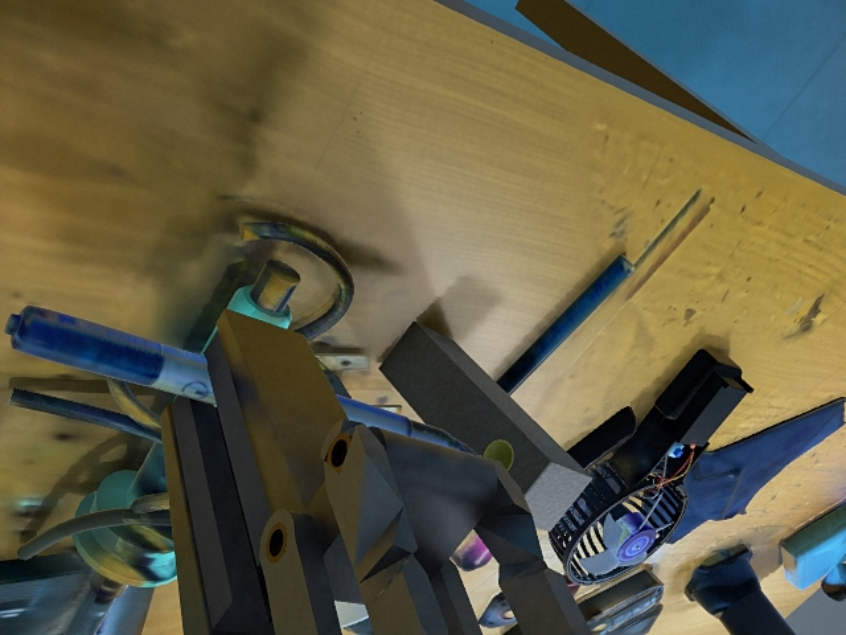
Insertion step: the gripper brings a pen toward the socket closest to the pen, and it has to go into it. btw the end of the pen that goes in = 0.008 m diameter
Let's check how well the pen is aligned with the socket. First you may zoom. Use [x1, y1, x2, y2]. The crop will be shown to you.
[460, 390, 600, 530]
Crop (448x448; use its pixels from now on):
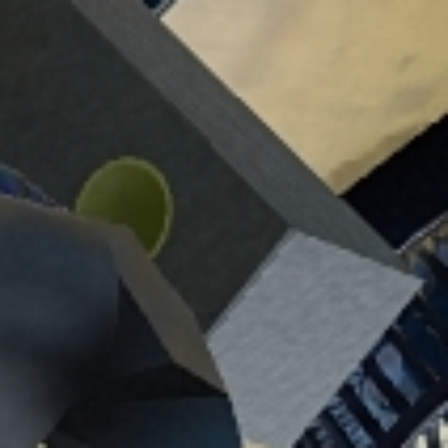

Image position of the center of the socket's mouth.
[122, 215]

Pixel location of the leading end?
[63, 214]

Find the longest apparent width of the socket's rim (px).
108 px

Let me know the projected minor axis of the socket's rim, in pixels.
86 px

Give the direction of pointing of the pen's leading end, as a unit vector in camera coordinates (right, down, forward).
[0.77, 0.31, 0.56]

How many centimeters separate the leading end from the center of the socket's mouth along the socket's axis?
1.96 cm

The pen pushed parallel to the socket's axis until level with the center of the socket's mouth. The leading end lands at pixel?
[185, 258]

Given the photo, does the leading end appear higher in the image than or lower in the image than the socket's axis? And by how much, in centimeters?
lower, 0.17 cm

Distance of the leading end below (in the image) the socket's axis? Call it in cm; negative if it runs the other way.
+0.17

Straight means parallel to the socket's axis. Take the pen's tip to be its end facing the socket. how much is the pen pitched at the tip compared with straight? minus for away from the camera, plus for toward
+11°

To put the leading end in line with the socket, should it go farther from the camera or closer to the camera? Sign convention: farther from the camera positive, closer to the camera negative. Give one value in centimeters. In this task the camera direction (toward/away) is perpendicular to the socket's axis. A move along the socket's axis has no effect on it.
+0.84

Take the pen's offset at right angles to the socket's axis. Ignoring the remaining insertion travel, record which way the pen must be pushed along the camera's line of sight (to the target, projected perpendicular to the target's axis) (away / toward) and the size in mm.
Away, 8.4 mm
